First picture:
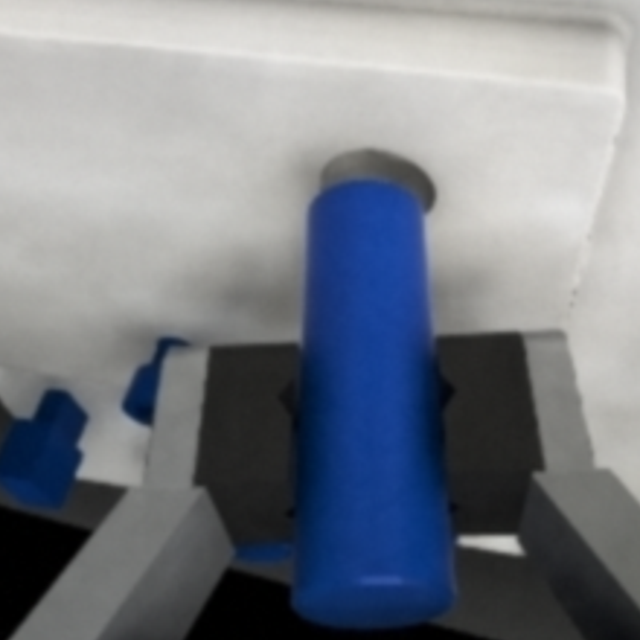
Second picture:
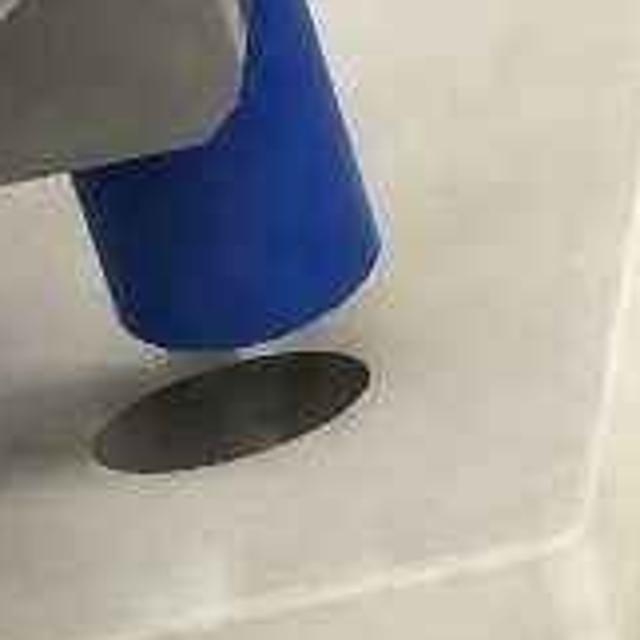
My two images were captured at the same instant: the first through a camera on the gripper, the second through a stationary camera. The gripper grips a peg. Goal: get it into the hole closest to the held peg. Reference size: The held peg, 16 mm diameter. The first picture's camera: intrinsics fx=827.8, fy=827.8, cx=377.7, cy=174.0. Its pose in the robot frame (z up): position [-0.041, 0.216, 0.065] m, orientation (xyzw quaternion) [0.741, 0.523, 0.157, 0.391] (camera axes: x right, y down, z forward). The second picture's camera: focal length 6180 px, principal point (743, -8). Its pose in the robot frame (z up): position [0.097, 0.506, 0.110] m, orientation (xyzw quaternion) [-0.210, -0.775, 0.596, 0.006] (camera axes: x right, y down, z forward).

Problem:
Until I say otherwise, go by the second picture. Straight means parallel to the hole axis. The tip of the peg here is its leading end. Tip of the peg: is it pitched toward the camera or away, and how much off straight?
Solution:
Away, 12°
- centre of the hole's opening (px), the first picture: (377, 190)
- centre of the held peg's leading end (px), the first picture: (365, 216)
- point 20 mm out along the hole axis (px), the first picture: (350, 306)
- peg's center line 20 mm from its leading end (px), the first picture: (368, 344)
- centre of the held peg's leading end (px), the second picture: (250, 279)
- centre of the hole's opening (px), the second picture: (229, 409)
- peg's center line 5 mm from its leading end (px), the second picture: (227, 209)
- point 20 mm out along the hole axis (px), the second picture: (138, 98)
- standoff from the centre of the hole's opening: 7.6 mm
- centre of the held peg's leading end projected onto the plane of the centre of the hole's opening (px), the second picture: (284, 396)
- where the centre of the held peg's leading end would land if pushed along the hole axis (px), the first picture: (374, 174)
